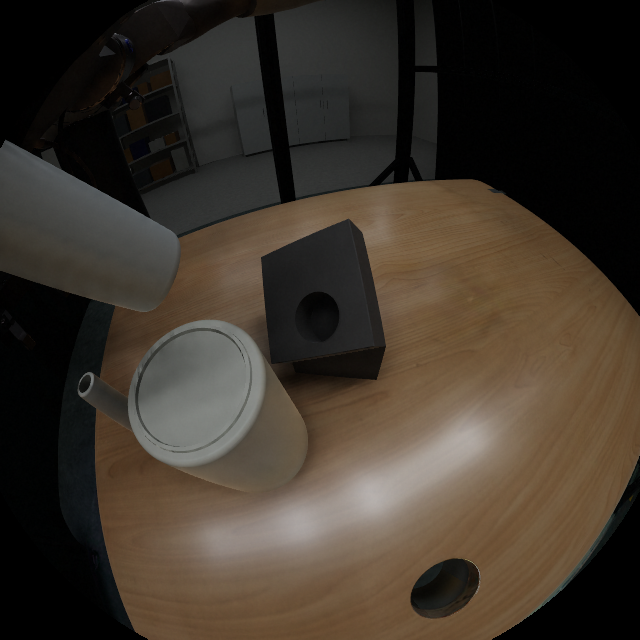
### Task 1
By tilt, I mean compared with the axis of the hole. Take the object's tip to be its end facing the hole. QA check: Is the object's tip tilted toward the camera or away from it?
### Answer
The tip is tilted 8° away from the camera.
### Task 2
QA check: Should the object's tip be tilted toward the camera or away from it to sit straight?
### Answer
The tip should be tilted 8° toward the camera.
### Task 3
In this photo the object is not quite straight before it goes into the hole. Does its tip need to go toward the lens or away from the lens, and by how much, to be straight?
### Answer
Toward the lens, 8°
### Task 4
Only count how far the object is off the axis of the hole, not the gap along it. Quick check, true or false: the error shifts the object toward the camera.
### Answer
True
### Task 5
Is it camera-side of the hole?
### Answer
Yes.
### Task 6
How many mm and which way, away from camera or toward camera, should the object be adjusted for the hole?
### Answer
4.6 mm away from the camera.
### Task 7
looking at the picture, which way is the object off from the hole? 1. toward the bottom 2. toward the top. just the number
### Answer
2
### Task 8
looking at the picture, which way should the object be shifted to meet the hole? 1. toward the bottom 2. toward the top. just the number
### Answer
1
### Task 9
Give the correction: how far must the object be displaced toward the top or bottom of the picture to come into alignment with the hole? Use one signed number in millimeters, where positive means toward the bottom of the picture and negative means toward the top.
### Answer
+4.3 mm
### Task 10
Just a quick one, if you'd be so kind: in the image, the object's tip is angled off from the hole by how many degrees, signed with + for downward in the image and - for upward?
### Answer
+7°
